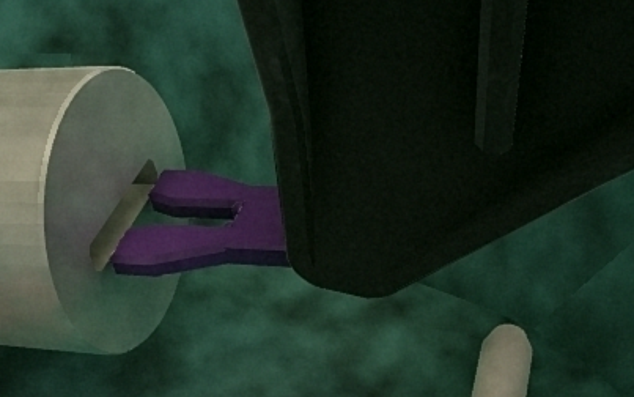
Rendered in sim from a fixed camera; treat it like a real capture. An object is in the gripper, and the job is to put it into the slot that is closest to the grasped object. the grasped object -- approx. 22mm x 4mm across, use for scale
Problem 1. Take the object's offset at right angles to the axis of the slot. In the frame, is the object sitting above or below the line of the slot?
Below

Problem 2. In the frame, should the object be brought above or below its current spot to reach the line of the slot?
Above

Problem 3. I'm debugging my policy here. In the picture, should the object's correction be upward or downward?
Upward

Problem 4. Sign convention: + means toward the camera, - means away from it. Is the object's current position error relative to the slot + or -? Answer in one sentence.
The error is -.
